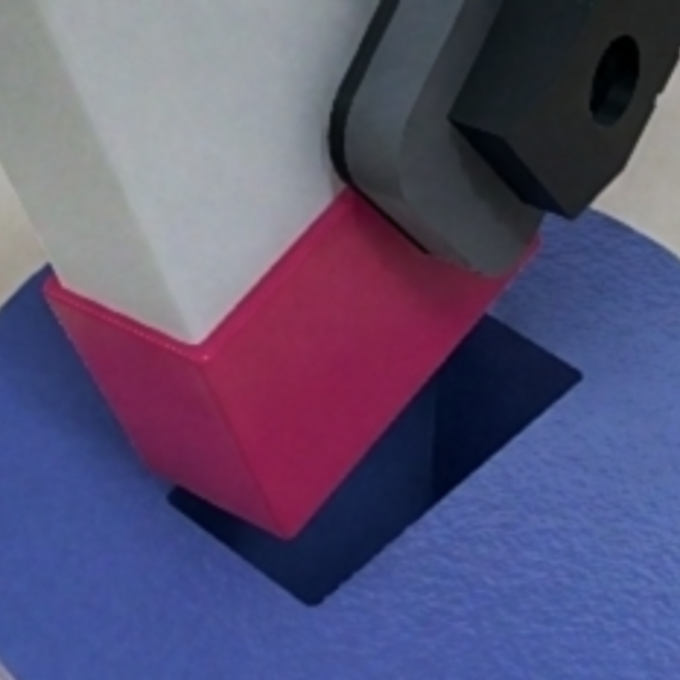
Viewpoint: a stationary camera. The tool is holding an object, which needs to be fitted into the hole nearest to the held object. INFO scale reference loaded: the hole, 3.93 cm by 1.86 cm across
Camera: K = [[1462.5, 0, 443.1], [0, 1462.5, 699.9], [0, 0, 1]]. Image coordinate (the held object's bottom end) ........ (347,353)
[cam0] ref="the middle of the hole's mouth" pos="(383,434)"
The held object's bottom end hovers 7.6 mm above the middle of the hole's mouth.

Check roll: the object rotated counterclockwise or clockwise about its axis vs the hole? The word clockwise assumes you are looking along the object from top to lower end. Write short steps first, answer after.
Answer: Across its lower end, its midline runs from (214,505) to (469,215)
Matched to the hole, that would run from (204,499) to (479,219)
So it's rolled about 4° counterclockwise
So: Counterclockwise
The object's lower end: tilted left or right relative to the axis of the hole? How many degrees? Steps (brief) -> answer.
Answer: Lower end at (347,353)
30 mm back along its center line: (242,70)
If it were straight, that would be at (347,50)
The difference has a component of 105.5 px left
At about 13.65 px/mm, that's 105.5 / 13.65 = 7.7 mm
Its top leans asin(7.7 / 30) = 15° that way, so its lower end points right
So: Right, 15°
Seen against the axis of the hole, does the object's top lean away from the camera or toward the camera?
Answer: Toward
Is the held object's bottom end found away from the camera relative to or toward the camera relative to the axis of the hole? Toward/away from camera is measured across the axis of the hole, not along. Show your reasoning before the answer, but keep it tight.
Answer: Lower end at (347,353), hole at (383,434)
Gap along the axis ≈ 7.6 mm
Pushed straight in, it lands at (347,413)
Its miss has a component of 19.8 px away from the camera
Scale that way ≈ 7.72 px/mm
Offset = 19.8 / 7.72 = 2.6 mm
So: Away
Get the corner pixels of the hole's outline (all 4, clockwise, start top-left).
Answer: (161,498), (443,285), (587,375), (312,610)
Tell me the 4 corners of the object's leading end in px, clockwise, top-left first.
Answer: (396,189), (545,242), (290,544), (143,468)
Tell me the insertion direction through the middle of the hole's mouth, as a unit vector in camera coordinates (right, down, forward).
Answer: [-0.06, 0.55, 0.83]
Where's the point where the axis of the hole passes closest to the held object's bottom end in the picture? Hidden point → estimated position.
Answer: (385,375)
